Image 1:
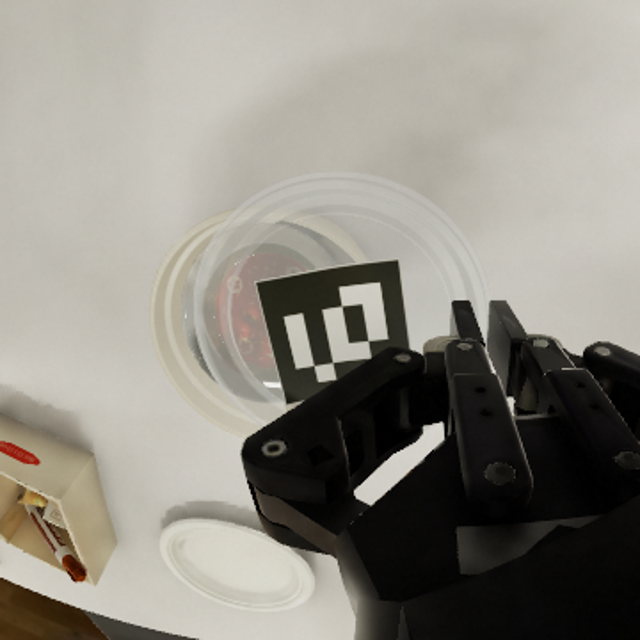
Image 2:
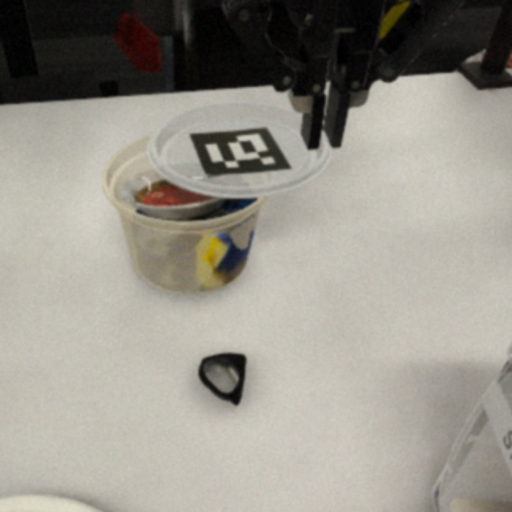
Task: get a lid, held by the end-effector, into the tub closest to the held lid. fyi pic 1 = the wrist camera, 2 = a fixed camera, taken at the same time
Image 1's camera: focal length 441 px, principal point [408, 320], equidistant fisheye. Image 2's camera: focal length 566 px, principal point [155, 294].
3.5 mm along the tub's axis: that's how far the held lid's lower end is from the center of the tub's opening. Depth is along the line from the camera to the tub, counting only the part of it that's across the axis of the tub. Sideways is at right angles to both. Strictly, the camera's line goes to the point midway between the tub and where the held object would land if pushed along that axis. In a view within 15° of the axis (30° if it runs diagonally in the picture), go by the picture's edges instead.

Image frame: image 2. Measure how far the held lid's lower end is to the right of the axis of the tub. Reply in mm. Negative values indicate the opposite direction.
32.4
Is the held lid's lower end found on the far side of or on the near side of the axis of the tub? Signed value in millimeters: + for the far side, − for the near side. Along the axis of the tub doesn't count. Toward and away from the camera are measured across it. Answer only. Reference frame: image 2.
13.8
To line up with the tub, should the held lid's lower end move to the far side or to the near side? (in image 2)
near side
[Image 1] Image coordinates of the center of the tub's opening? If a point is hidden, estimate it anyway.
[264, 341]
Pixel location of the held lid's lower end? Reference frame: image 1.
[339, 322]
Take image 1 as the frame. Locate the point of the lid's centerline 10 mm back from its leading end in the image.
[336, 333]
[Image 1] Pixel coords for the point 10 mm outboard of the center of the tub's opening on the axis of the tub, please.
[258, 352]
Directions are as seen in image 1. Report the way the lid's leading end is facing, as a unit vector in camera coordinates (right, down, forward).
[-0.04, -0.38, 0.92]
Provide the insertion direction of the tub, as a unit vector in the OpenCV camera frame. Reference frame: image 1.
[-0.04, -0.39, 0.92]
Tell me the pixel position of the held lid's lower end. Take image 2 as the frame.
[237, 154]
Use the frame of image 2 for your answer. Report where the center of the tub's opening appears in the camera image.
[188, 170]
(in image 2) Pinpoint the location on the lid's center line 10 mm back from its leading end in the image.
[238, 141]
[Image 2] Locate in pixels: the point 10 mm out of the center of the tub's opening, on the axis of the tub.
[187, 157]
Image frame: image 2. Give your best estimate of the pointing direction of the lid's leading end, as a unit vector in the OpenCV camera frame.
[0.06, 0.72, 0.69]
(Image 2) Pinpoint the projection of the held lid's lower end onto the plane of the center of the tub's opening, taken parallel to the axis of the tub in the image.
[237, 159]
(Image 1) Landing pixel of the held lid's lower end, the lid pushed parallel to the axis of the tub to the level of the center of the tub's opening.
[340, 319]
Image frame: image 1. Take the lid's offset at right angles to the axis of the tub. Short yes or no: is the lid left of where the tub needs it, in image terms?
No
